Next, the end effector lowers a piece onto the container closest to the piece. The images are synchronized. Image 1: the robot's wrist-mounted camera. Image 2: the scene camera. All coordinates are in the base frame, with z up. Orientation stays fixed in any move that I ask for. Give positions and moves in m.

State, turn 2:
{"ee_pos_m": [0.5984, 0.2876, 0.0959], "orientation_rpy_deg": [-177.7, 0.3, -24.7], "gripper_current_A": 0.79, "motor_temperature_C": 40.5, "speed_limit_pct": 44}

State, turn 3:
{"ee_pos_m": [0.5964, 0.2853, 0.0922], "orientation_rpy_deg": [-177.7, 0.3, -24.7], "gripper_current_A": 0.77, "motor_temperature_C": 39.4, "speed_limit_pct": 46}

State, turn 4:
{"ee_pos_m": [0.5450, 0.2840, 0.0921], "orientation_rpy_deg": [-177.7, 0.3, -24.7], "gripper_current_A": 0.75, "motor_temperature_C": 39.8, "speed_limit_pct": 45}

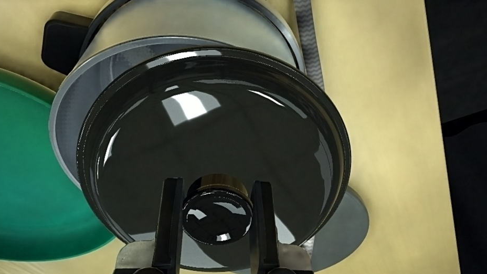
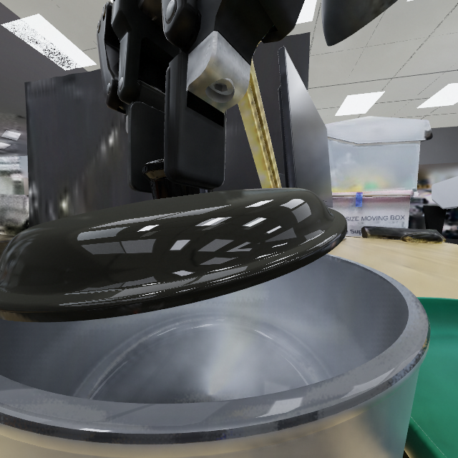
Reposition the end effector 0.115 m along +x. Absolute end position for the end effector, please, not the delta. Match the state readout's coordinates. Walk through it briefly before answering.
Now at [0.5450, 0.2840, 0.0921]
Move by [0.1150, 0.0000, 0.0000]
x: 0.5450 + 0.1150 = 0.6600
y: 0.2840 + 0.0000 = 0.2840
z: 0.0921 + 0.0000 = 0.0921
Final answer: [0.6600, 0.2840, 0.0921]

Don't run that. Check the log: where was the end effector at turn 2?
[0.5984, 0.2876, 0.0959]
